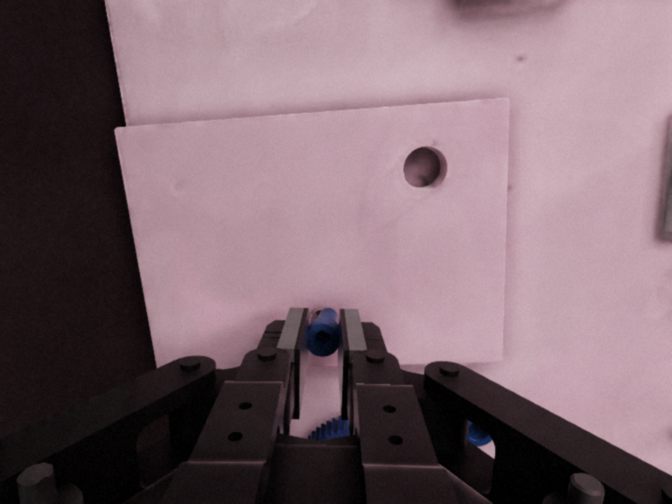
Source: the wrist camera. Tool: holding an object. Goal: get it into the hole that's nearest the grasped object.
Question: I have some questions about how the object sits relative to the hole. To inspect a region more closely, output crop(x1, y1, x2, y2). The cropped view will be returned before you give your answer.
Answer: crop(270, 280, 370, 380)
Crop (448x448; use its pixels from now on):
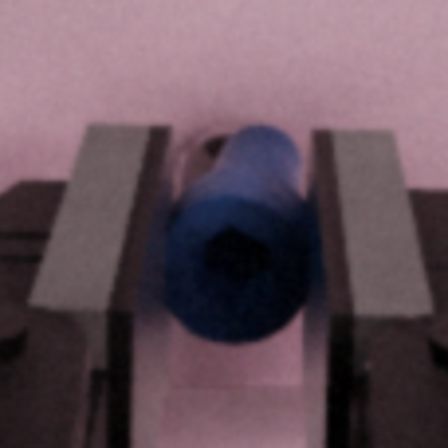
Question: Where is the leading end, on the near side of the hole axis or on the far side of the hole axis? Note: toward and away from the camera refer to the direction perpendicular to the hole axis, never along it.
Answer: near side
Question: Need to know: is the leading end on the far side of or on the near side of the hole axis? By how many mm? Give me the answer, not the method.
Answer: 2.8 mm to the near side
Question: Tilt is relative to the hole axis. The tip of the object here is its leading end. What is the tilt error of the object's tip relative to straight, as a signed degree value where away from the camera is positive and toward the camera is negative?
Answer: +4°
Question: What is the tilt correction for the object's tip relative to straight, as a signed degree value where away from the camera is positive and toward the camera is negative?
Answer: -4°
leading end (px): [260, 164]
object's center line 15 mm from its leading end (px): [246, 220]
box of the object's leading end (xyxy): [218, 123, 302, 204]
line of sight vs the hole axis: 24°
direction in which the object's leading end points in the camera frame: [0.06, -0.16, 0.98]
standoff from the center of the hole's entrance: 1.2 mm
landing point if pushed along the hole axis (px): [262, 159]
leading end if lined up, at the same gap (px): [226, 184]
